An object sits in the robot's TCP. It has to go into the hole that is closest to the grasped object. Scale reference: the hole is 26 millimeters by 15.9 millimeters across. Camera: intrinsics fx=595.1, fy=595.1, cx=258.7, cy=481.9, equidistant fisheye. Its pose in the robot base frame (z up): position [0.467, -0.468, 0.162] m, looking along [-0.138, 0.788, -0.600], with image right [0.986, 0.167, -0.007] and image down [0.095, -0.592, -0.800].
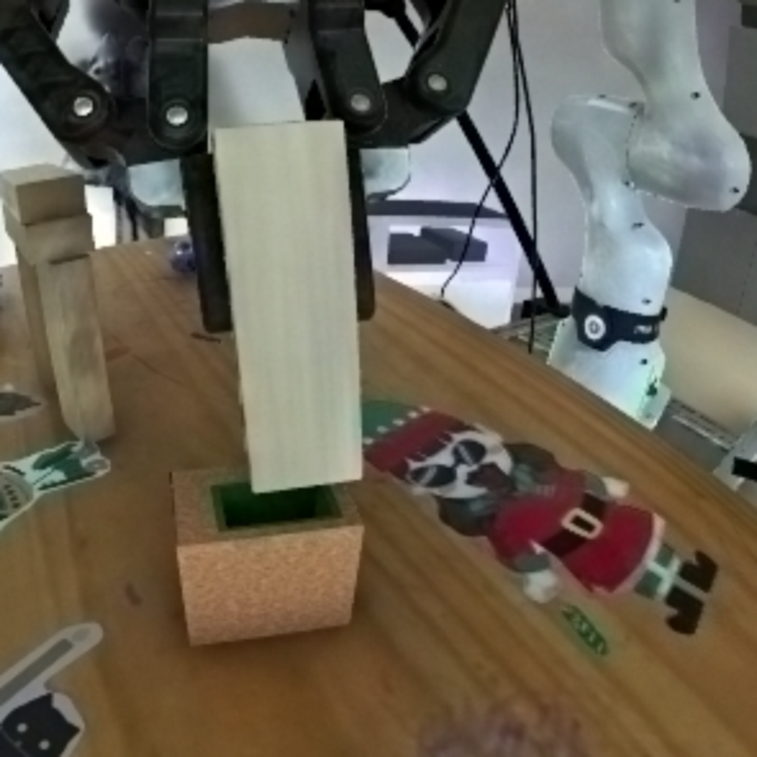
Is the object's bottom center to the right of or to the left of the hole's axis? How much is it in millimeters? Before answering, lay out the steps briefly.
Bottom at [303, 473], hole at [274, 501]
Gap along the axis ≈ 12.1 mm
Pushed straight in, it lands at [301, 513]
Its miss has a component of 26.8 px right
Scale that way ≈ 4.1 px/mm
Offset = 26.8 / 4.1 = 6.5 mm
Answer: 6.5 mm right
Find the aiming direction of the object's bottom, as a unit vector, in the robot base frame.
[0.12, -0.15, -0.98]
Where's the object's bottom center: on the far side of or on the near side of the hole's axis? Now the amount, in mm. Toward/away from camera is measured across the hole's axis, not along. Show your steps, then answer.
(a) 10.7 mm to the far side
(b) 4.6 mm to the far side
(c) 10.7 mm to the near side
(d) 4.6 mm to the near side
Bottom at [303, 473], hole at [274, 501]
Gap along the axis ≈ 12.1 mm
Pushed straight in, it lands at [301, 513]
Its miss has a component of 12.0 px to the near side
Scale that way ≈ 2.59 px/mm
Offset = 12.0 / 2.59 = 4.6 mm
Answer: d
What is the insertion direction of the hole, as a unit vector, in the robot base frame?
[0.00, 0.00, -1.00]
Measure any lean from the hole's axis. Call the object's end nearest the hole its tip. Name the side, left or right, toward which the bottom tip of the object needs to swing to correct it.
left
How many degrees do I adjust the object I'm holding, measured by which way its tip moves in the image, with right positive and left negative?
-6°
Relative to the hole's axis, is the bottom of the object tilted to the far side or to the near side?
near side
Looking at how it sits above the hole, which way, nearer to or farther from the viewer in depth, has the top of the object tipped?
Away from the viewer
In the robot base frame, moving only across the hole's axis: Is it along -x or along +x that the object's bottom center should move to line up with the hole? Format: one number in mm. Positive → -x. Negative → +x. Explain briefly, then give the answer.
Move right ≈ -6.5 mm, along [0.99, 0.11, 0.00]
Move to the far side ≈ 4.6 mm, along [-0.11, 0.99, 0.00]
x: -6.5 × 0.99 + 4.6 × -0.11 = -6.9 mm
Answer: 6.9
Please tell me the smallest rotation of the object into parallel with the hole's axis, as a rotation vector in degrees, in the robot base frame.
[9, 7, 0]
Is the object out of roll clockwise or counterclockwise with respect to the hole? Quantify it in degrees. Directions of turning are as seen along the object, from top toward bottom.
3 deg clockwise
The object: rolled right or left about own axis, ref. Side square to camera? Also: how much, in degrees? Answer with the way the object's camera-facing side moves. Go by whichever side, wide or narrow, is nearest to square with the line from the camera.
8 deg right
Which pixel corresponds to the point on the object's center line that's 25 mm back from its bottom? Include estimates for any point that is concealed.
[295, 367]
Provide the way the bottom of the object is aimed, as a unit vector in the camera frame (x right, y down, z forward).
[0.10, 0.89, 0.45]
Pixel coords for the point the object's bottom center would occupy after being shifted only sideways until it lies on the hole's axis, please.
[275, 461]
